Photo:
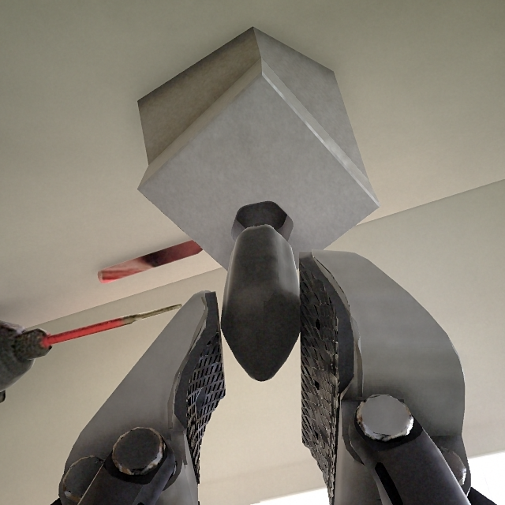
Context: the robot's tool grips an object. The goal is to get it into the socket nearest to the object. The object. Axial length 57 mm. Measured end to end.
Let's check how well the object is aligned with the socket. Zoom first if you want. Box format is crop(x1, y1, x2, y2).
crop(150, 150, 450, 450)
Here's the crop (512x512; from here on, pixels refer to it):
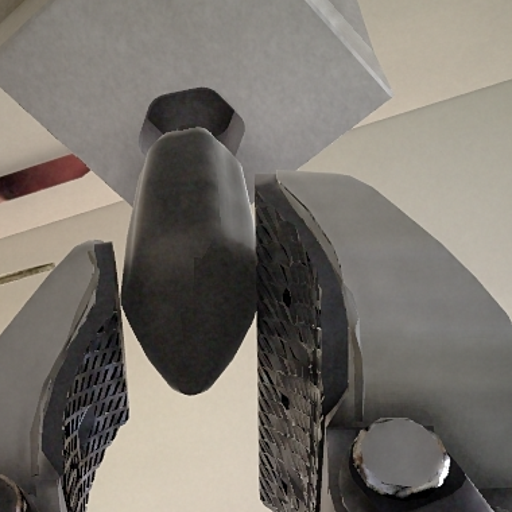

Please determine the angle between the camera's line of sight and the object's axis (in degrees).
32

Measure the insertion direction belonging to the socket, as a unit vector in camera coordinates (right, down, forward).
[0.00, -0.49, 0.87]

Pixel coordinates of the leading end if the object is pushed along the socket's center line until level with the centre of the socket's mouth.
(189, 120)

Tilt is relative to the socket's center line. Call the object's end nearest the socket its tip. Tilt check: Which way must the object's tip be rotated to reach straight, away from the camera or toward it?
The tip must be rotated 5° away from the camera.

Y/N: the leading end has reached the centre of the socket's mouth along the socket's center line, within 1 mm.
no

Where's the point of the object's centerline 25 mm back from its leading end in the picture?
(190, 225)

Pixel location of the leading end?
(189, 137)

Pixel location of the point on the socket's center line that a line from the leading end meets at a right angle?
(191, 152)

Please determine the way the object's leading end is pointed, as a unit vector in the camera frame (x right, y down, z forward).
[0.01, -0.57, 0.83]

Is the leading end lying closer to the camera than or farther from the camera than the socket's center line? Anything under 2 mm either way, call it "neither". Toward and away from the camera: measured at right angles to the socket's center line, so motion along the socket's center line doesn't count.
closer

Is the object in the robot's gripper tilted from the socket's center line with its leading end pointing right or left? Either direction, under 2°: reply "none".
none

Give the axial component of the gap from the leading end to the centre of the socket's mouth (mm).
6.6
